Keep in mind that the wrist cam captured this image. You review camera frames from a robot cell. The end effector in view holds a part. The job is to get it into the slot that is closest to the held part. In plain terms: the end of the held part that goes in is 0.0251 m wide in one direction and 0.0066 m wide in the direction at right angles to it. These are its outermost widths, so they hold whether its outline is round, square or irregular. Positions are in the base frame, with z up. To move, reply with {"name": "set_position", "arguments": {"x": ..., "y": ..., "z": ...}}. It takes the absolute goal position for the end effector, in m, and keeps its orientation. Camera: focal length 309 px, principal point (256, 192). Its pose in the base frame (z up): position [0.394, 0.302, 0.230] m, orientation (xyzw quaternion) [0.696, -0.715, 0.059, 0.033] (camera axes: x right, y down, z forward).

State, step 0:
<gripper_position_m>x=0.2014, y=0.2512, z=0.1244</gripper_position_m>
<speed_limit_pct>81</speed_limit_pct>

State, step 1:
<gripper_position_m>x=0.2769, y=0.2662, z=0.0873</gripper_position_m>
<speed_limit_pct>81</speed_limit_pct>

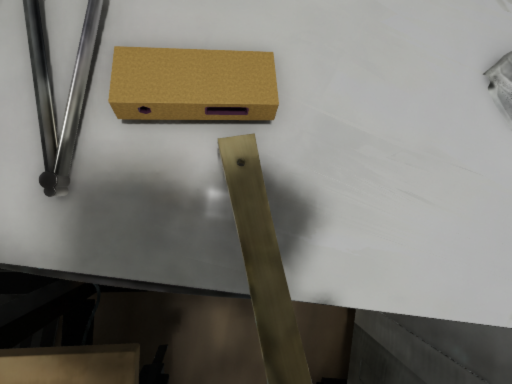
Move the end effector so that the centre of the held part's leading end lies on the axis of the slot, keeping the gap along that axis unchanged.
{"name": "set_position", "arguments": {"x": 0.2776, "y": 0.2716, "z": 0.0895}}
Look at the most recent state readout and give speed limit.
81%
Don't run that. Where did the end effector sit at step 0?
x=0.2014, y=0.2512, z=0.1244
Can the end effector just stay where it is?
{"name": "set_position", "arguments": {"x": 0.2769, "y": 0.2662, "z": 0.0873}}
